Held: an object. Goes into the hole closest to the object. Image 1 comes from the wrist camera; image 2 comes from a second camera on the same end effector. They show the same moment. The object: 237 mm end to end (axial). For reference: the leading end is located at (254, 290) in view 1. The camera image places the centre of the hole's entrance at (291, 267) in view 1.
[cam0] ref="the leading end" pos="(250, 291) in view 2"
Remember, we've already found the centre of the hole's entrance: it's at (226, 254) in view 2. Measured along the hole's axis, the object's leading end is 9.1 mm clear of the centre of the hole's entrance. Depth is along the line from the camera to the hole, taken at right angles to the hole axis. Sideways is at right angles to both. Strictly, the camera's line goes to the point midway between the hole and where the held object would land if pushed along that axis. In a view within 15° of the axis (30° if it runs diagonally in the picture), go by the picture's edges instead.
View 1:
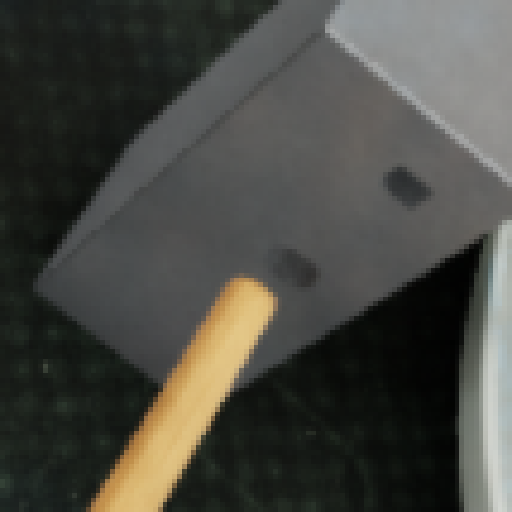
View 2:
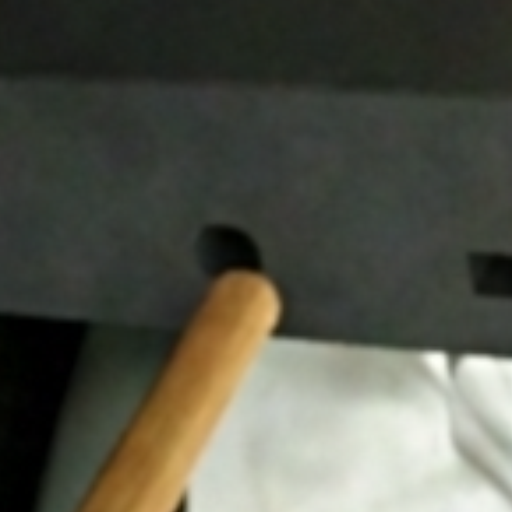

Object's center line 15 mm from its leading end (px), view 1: (187, 403)
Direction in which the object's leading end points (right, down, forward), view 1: [0.43, -0.74, 0.52]
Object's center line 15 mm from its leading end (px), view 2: (179, 415)
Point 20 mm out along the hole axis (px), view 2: (133, 406)
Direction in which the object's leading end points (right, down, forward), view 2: [0.39, -0.51, 0.76]
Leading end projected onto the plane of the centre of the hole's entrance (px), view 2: (289, 224)
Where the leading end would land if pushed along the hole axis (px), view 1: (293, 226)
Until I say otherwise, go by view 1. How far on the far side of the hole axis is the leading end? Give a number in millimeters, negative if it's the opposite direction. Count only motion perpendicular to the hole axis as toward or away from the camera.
-7
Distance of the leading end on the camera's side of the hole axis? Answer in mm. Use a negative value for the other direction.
7
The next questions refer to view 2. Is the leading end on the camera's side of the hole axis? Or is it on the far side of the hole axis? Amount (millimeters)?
Camera's side, 7 mm
